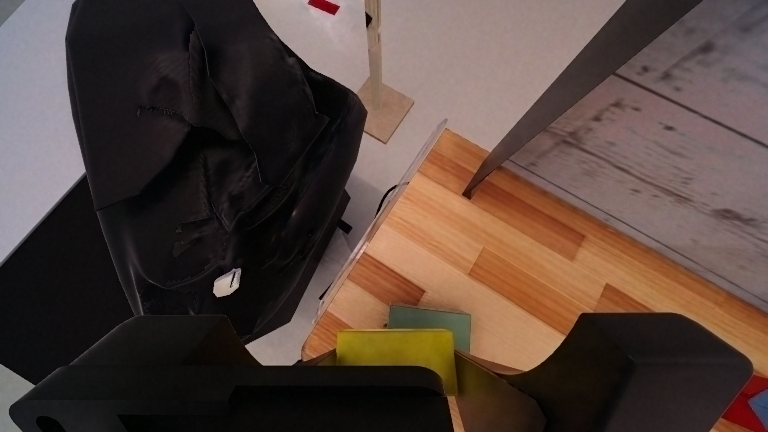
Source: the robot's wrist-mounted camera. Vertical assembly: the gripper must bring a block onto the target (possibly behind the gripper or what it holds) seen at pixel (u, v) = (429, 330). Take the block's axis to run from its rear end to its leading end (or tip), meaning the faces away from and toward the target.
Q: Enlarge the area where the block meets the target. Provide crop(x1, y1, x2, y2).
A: crop(270, 132, 570, 432)
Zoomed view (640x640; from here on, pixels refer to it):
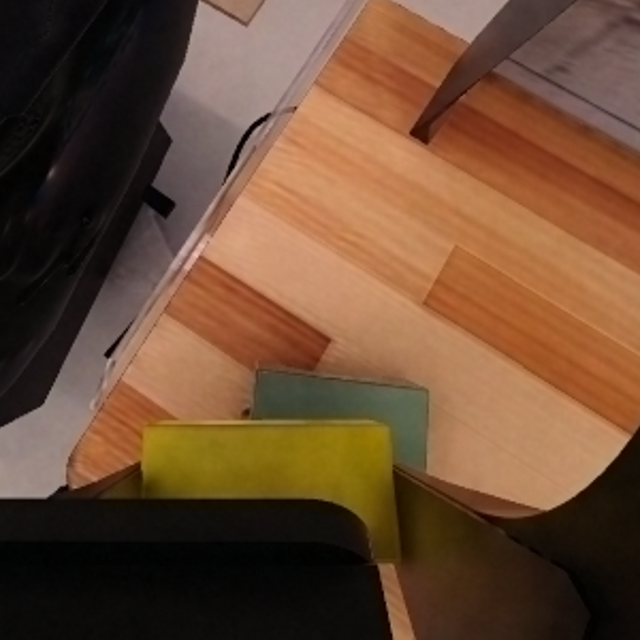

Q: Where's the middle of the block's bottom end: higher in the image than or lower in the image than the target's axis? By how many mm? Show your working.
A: Leading end at [265, 475], target at [339, 424]
Gap along the axis ≈ 33.8 mm
Pushed straight on, it lands at [262, 444]
Its miss has a component of 20.5 px toward the bottom of the picture
Scale that way ≈ 3.15 px/mm
Offset = 20.5 / 3.15 = 6.5 mm
=> lower, 6.5 mm

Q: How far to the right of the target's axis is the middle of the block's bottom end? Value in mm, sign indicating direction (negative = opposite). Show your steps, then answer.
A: Leading end at [265, 475], target at [339, 424]
Gap along the axis ≈ 33.8 mm
Pushed straight on, it lands at [262, 444]
Its miss has a component of 77.6 px to the left
Scale that way ≈ 2.93 px/mm
Offset = 77.6 / 2.93 = 26.5 mm
=> -26.5

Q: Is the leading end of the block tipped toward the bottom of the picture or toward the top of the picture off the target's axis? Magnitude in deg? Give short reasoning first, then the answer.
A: Leading end at [265, 475]
20 mm back along its center line: [266, 486]
If it were straight, that would be at [268, 501]
The difference has a component of 14.4 px toward the top of the picture
At about 4.47 px/mm, that's 14.4 / 4.47 = 3.2 mm
Its rear end leans asin(3.2 / 20) = 9° that way, so its leading end points toward the bottom of the picture
=> down, 9°

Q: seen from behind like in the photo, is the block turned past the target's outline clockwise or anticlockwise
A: anticlockwise

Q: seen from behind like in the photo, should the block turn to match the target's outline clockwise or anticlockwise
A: clockwise
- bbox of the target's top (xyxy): [246, 367, 431, 483]
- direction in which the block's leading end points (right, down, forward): [0.02, 0.37, 0.93]
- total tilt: 9°
